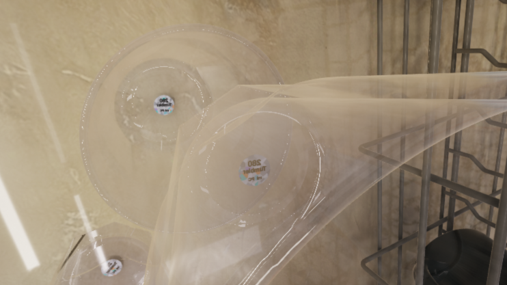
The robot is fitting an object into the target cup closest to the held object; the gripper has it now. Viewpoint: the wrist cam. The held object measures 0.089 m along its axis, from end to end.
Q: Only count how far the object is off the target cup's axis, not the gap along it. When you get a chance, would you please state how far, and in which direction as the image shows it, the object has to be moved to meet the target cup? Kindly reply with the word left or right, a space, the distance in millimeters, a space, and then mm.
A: left 16 mm
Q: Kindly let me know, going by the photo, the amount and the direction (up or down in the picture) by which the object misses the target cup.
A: Down, 11 mm
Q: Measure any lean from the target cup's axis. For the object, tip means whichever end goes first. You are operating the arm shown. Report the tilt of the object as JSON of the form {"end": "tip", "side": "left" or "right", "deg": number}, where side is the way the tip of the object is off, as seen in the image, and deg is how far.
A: {"end": "tip", "side": "right", "deg": 6.7}
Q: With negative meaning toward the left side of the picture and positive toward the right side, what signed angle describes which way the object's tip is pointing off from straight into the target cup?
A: +6.7°
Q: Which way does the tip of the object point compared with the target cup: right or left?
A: Right
